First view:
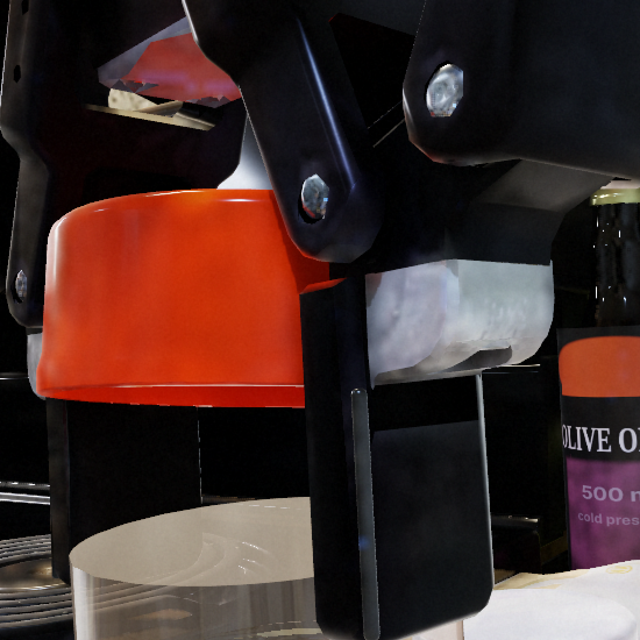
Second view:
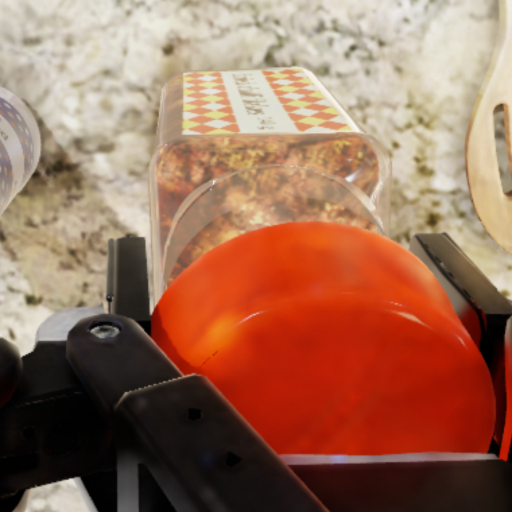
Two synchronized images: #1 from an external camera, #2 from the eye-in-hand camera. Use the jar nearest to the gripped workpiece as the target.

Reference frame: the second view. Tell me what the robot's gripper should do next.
Swing the gripped workpiece's back end 7 deg towards the camera, pivoting on its leading end. Move the gripped workpiece 0.7 mm right. Then push it straight on.
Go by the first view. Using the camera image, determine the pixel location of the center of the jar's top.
x=268, y=530
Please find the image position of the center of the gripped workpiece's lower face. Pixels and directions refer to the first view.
x=264, y=400
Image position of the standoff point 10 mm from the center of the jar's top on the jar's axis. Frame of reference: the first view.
x=264, y=456
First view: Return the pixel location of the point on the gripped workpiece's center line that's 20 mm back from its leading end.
x=266, y=253
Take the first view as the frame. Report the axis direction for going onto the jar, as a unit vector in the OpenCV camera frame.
[0.05, 1.00, 0.01]
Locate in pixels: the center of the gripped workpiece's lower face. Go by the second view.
x=296, y=358
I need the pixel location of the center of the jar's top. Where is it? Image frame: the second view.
x=287, y=315
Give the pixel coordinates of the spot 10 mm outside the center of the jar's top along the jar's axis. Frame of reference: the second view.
x=294, y=338
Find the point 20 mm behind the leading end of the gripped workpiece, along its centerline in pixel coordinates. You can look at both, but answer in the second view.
x=320, y=434
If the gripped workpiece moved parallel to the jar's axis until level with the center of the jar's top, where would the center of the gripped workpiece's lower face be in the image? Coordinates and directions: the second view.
x=284, y=315
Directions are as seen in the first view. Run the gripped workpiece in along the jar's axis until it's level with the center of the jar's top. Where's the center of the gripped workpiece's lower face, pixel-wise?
x=271, y=531
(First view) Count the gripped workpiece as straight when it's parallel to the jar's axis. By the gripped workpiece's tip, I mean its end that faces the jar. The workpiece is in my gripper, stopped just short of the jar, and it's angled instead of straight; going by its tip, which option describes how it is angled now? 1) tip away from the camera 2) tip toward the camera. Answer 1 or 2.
2
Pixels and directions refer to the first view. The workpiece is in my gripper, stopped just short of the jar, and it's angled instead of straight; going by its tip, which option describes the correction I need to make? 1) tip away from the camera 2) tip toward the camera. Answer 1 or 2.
1
